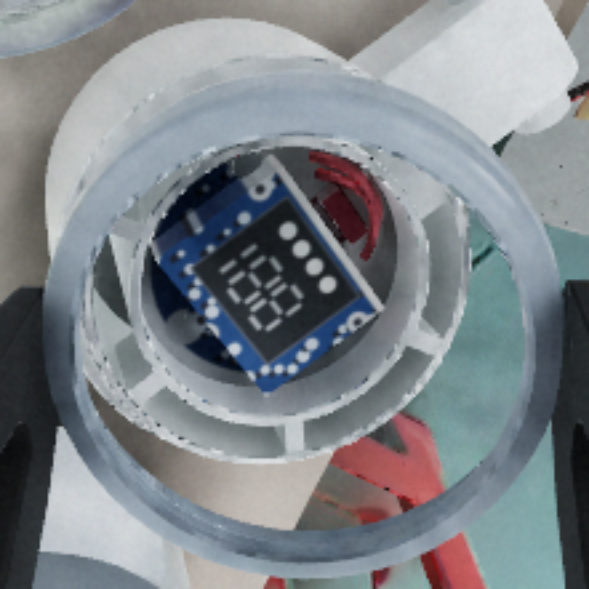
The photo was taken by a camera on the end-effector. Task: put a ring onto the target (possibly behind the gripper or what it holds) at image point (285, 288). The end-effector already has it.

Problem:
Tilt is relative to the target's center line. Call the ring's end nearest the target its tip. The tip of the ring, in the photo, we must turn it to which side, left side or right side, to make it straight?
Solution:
left
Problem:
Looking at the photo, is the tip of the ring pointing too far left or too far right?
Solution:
It's pointing too far right.
